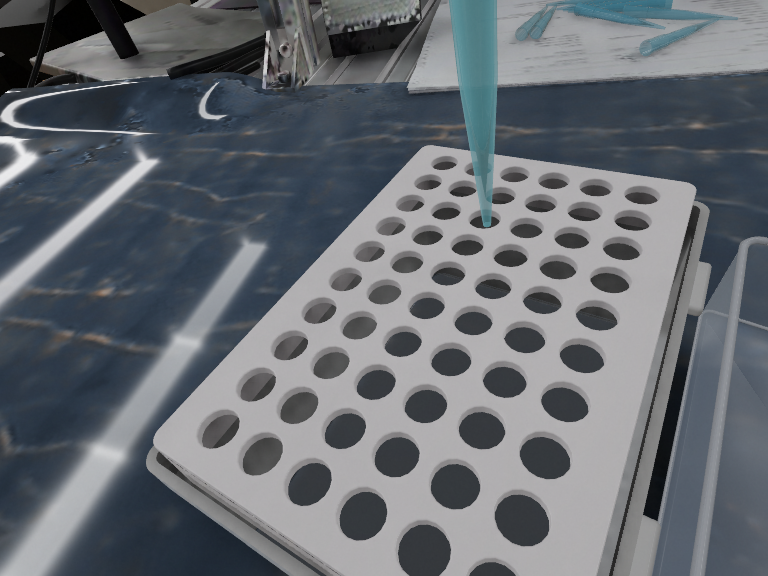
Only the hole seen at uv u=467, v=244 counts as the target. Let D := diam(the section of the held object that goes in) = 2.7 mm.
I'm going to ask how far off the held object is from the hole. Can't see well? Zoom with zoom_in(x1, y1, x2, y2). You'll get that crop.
zoom_in(340, 80, 600, 340)
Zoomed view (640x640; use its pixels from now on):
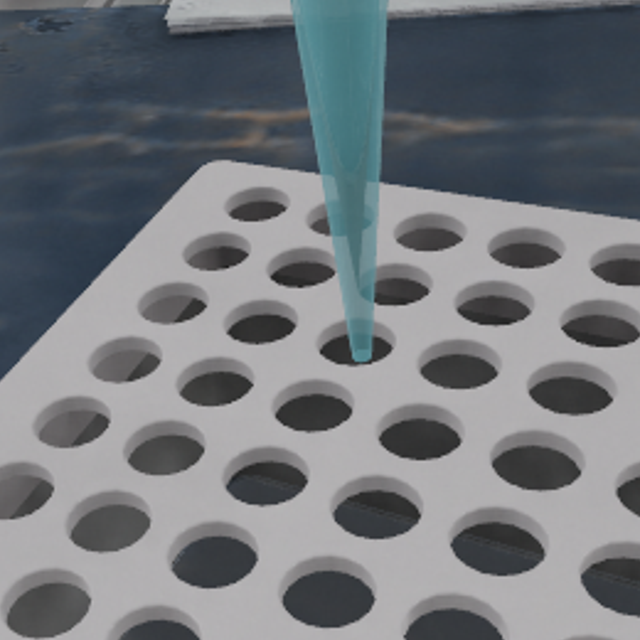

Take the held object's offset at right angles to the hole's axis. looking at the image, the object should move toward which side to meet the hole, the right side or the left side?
the left side

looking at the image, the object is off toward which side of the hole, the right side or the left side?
the right side

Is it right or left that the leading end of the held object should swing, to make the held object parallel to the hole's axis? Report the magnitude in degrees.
Left, 3°

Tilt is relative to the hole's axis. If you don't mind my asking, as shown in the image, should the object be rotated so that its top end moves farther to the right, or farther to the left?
Its top end should move 3° farther to the right.

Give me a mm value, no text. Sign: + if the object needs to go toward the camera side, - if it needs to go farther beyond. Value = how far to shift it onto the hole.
-7.8

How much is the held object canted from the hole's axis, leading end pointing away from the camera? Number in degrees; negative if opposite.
4

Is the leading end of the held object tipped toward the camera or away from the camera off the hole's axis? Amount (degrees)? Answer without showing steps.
Away, 4°
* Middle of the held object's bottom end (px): (362, 355)
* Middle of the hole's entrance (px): (313, 404)
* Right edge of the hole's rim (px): (354, 402)
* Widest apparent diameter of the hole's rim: 82 px
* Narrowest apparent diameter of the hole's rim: 52 px
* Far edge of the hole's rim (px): (313, 378)
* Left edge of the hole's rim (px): (272, 405)
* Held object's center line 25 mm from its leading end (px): (345, 80)
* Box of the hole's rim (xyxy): [272, 378, 354, 430]
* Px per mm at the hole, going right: 10.6
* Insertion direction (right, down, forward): [0.15, 0.70, 0.70]
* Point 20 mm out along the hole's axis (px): (305, 221)
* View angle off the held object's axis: 48°
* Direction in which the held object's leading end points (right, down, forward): [0.21, 0.65, 0.73]
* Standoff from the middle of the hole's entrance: 11.6 mm
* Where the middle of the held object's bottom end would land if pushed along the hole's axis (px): (362, 457)
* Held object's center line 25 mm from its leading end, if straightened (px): (361, 66)
